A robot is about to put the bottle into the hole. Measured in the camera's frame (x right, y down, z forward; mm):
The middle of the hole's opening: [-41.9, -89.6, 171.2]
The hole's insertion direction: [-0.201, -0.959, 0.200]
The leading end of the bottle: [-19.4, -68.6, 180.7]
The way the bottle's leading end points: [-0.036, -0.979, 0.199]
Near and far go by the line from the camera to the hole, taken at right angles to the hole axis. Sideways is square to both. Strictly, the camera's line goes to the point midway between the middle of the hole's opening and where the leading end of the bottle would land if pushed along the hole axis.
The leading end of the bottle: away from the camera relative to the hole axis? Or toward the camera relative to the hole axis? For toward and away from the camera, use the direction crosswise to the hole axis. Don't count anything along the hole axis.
Away
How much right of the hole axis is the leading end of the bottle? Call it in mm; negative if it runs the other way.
19
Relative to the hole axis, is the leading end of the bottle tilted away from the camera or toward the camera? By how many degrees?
Toward, 1 deg
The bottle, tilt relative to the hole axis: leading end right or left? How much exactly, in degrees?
Right, 10 deg
